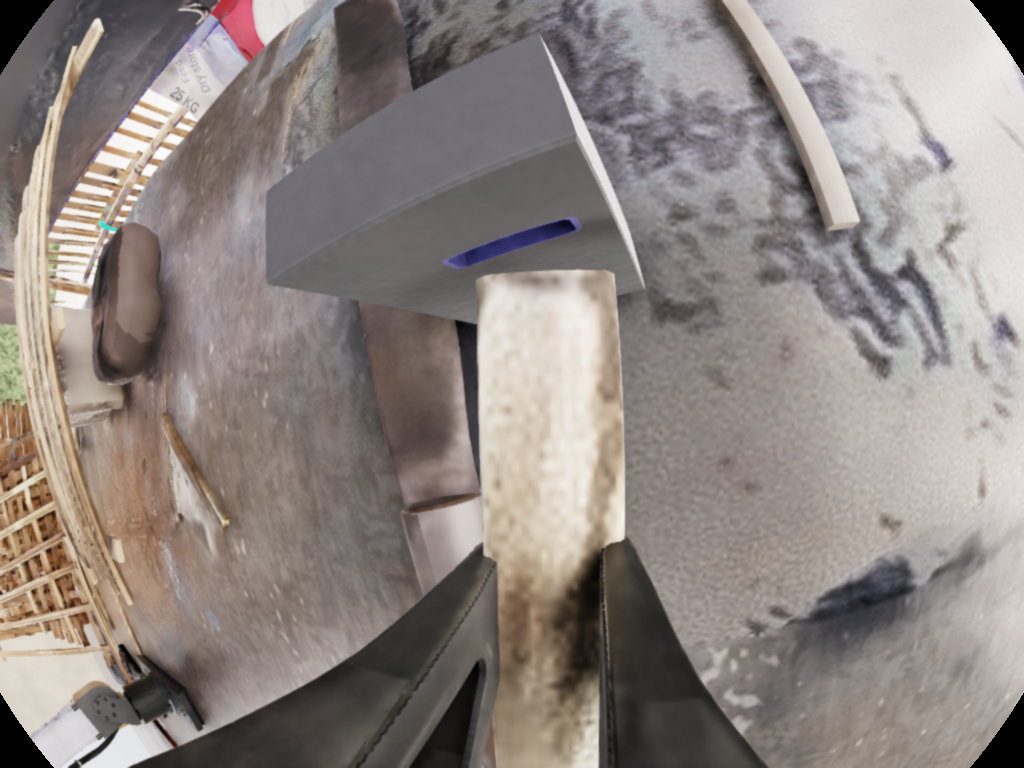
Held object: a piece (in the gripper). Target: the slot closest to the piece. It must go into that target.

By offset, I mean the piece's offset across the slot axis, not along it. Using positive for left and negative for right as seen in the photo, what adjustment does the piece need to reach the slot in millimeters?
+5 mm
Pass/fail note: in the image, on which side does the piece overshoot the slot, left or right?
Right
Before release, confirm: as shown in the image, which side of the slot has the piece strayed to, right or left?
Right
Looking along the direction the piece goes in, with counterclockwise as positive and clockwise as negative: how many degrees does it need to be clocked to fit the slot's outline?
18°
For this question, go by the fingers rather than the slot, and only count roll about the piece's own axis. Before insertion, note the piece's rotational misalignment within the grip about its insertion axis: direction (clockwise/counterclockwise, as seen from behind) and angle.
Clockwise, 7°
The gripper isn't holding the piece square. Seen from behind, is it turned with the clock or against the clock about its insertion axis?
It's turned with the clock.
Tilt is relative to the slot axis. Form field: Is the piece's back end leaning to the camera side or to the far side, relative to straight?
The back end leans 3° to the camera side.
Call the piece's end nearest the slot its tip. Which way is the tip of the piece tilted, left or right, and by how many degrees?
Right, 9 degrees
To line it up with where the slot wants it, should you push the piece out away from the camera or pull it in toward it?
Push out
